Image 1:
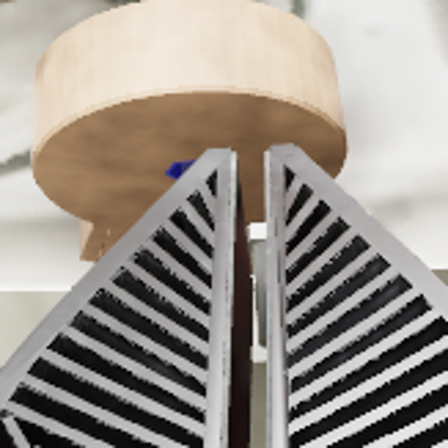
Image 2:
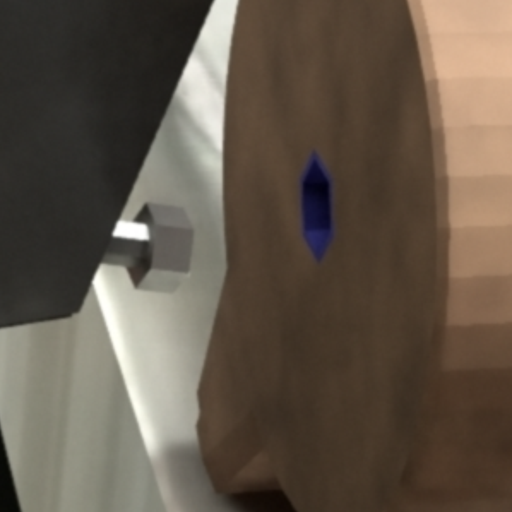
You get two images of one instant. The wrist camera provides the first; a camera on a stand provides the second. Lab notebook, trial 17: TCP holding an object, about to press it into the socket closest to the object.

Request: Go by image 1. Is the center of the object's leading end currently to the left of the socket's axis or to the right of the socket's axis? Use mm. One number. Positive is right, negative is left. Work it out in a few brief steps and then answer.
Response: Leading end at [260, 233], socket at [190, 171]
Gap along the axis ≈ 11.7 mm
Pushed straight in, it lands at [253, 155]
Its miss has a component of 64.0 px right
Scale that way ≈ 7.37 px/mm
Offset = 64.0 / 7.37 = 8.7 mm
Final answer: 8.7

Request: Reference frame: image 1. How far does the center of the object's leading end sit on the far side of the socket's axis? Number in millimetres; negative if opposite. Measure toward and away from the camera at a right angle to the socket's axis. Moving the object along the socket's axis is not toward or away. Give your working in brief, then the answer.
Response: Image 1: leading end at [260, 233], socket at [190, 171]
Image 2: leading end at [178, 250], socket at [316, 206]
Let g be the gap along the axis, d the offset away from image 1's camera, and s the offset to the right in image 1
s ≈ 8.7 mm
In image 1 it looks 8.9 mm out along the axis: 0.89 g + 0.46 d - 0.01 s = 8.9
In image 2 it looks 2.3 mm across the axis (down is positive): 0.83 d + 0.56 s = 2.3
Solving: g = 11.7 mm, d = -3.1 mm
Final answer: -3.1

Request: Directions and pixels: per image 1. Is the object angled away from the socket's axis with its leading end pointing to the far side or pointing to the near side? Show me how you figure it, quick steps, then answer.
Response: If it were straight, the object would be seen about 66° from end-on
It's seen about 55° from end-on
Its rear end leans 66 - 55 = 11° to the near side, so its leading end points to the far side
Final answer: far side
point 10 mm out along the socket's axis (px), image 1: [194, 236]
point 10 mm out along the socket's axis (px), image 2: [165, 212]
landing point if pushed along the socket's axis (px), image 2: [364, 242]

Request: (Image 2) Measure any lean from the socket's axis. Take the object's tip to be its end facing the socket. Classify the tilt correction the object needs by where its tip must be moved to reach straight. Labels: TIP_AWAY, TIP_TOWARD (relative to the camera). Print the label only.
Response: TIP_TOWARD

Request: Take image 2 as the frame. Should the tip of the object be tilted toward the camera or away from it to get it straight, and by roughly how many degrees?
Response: Toward the camera, 6°
